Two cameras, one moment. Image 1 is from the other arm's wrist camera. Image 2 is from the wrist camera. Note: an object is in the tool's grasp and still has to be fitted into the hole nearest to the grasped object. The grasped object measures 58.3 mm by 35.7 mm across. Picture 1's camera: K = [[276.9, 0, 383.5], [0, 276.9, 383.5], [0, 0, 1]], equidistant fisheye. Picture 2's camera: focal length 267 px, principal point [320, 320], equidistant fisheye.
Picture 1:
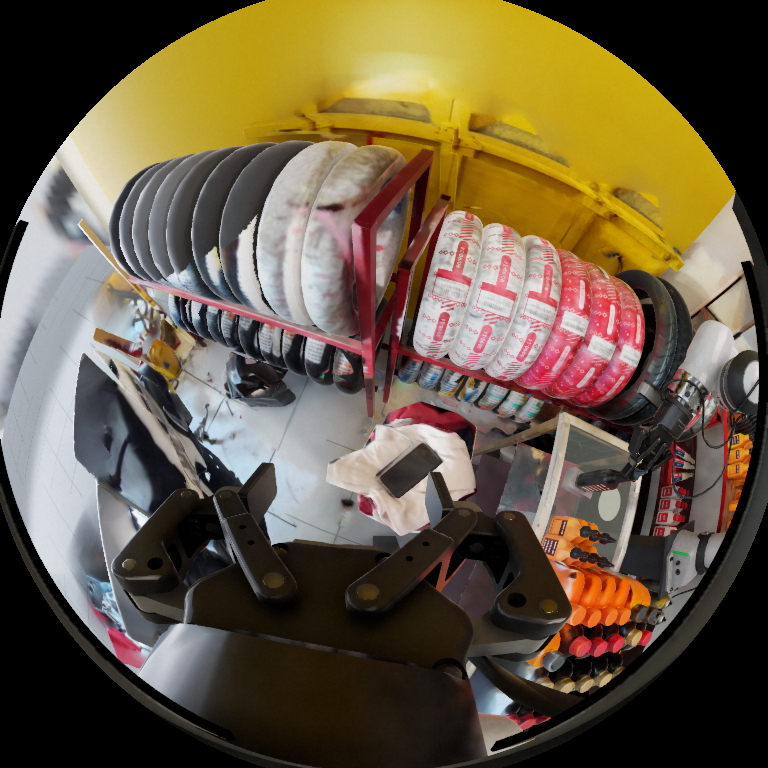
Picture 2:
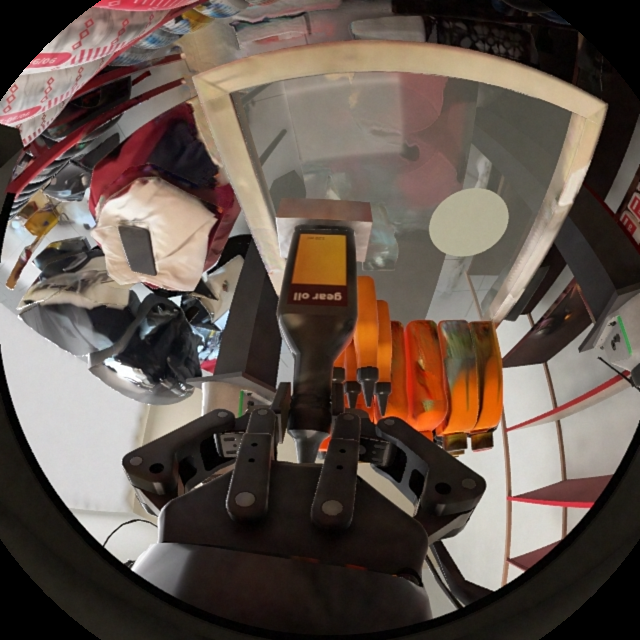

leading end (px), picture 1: [584, 483]
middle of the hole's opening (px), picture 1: [583, 483]
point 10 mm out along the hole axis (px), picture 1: [586, 483]
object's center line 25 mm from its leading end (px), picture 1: [591, 482]
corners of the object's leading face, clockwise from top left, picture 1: [579, 472], [593, 481], [589, 493], [575, 485]
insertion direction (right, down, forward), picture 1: [-0.03, 0.34, 0.94]
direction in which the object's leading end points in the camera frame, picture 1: [-0.05, 0.38, 0.92]
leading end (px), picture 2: [323, 242]
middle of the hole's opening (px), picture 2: [323, 240]
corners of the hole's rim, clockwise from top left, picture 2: [291, 224], [356, 227], [352, 255], [293, 252]
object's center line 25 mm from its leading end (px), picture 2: [322, 260]
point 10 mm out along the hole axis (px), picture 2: [323, 247]
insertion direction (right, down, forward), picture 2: [0.05, -0.84, 0.53]
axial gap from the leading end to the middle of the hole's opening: 4 mm
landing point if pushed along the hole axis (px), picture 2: [323, 240]
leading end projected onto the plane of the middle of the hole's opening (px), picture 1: [583, 483]
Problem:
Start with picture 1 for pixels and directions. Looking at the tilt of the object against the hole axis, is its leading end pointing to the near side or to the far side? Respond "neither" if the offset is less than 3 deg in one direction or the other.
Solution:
neither
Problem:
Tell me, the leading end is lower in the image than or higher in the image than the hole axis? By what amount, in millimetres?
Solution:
0 mm
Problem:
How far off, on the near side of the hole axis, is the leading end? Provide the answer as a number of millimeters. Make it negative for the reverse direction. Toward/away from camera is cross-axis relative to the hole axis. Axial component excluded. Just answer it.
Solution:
0
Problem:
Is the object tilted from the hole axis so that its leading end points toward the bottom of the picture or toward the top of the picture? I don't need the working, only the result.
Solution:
down
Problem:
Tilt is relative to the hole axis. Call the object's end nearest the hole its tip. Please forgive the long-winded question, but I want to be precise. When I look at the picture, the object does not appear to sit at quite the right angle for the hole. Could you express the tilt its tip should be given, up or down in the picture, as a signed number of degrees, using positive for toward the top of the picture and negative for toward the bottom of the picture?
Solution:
+2°
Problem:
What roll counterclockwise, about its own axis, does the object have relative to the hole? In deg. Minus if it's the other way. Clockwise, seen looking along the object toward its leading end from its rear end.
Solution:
+2
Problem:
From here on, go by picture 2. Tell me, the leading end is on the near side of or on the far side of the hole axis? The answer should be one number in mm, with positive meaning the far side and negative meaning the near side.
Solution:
0
